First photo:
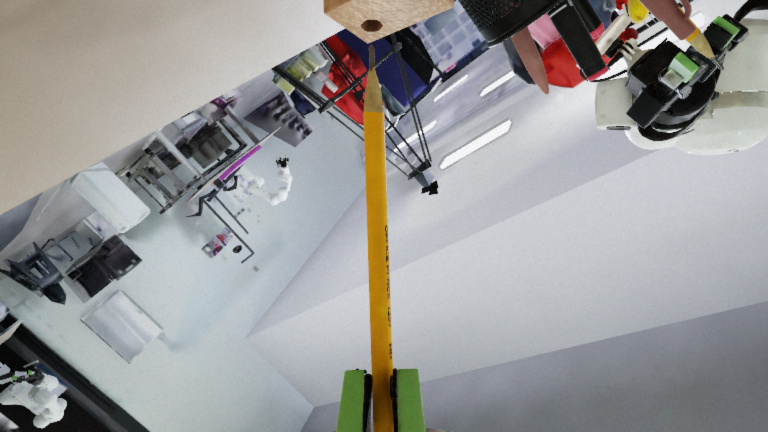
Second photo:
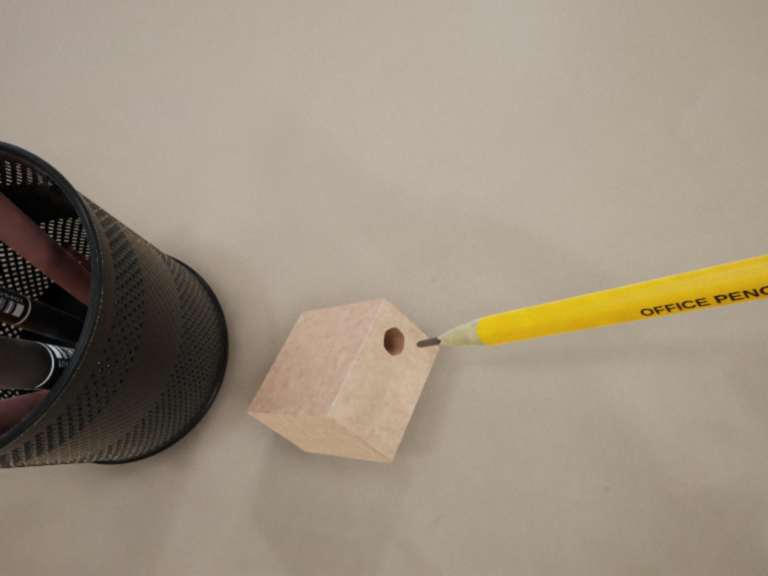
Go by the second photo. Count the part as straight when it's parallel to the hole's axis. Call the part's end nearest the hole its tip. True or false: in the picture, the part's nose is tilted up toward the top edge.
False
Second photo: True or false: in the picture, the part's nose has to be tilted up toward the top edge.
True
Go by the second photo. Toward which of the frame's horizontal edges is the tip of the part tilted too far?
Toward the bottom edge
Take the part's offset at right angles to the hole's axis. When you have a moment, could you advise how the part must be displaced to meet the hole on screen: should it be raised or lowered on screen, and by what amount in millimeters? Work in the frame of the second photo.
Raised, 1 mm
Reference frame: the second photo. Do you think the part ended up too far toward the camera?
No
